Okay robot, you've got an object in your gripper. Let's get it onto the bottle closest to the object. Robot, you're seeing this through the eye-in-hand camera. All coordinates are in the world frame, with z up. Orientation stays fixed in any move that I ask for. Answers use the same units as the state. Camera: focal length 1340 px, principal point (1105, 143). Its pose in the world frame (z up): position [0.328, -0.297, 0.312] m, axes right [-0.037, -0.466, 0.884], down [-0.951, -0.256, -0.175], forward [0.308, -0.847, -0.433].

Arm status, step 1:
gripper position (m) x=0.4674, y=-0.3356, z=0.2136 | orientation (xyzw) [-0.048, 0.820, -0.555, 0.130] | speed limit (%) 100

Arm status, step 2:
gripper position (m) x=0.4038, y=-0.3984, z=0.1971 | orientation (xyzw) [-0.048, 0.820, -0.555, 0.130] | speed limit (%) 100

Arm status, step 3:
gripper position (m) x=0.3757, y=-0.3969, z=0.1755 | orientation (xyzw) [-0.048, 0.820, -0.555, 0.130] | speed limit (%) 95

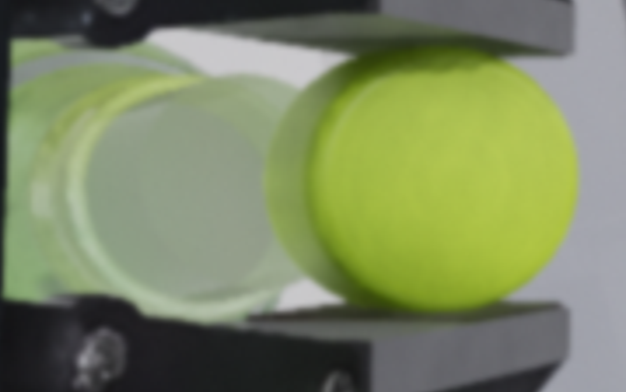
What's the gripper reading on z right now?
0.1755 m
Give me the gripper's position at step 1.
x=0.4674, y=-0.3356, z=0.2136
